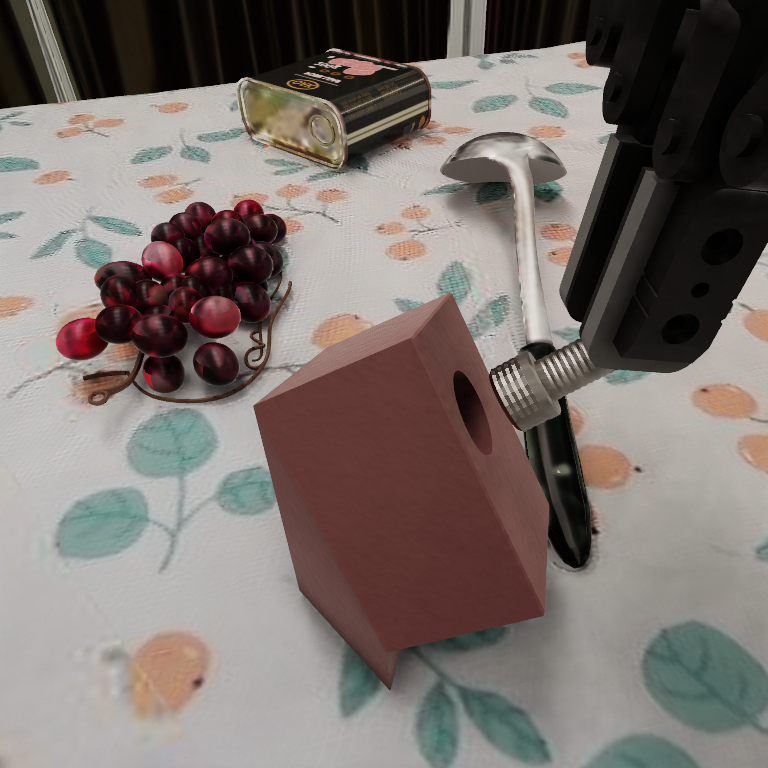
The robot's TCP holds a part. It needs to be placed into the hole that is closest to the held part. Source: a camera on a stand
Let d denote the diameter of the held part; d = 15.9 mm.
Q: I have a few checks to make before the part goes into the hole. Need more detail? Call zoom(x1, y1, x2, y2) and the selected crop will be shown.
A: zoom(430, 270, 630, 470)
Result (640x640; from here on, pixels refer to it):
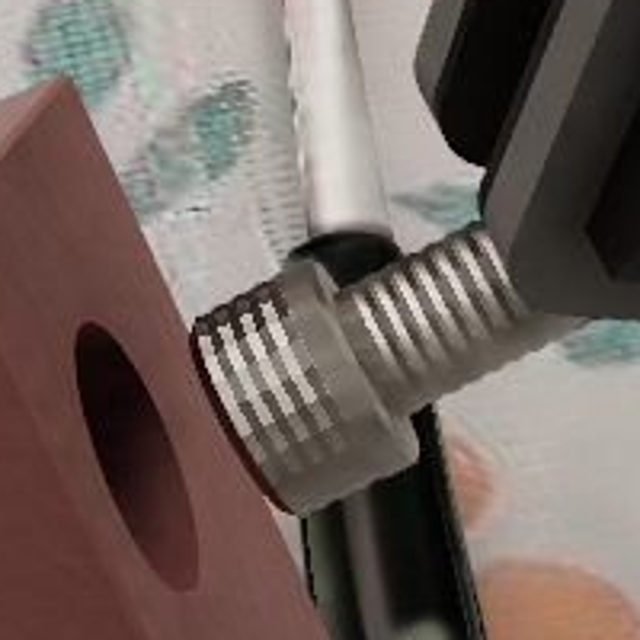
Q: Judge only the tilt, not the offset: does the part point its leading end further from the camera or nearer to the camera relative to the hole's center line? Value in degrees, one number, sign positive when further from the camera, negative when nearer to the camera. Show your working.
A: If it were straight, the part would be seen about 78° from end-on
It's seen about 81° from end-on
Its rear end leans 81 - 78 = 3° further from the camera, so its leading end points nearer to the camera
=> -3
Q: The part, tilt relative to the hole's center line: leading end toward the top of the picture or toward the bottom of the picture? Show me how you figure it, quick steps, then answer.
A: Leading end at (238, 422)
10 mm back along its center line: (367, 356)
If it were straight, that would be at (374, 372)
The difference has a component of 17.7 px toward the top of the picture
At about 14.61 px/mm, that's 17.7 / 14.61 = 1.2 mm
Its rear end leans asin(1.2 / 10) = 7° that way, so its leading end points toward the bottom of the picture
=> down
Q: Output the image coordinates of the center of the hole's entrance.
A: (139, 456)
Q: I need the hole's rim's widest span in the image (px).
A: 293 px
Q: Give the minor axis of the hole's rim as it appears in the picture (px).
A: 75 px
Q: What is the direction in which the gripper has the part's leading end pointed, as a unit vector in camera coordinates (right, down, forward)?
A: [-0.83, 0.46, 0.31]
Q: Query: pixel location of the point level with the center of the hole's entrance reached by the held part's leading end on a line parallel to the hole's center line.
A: (137, 459)
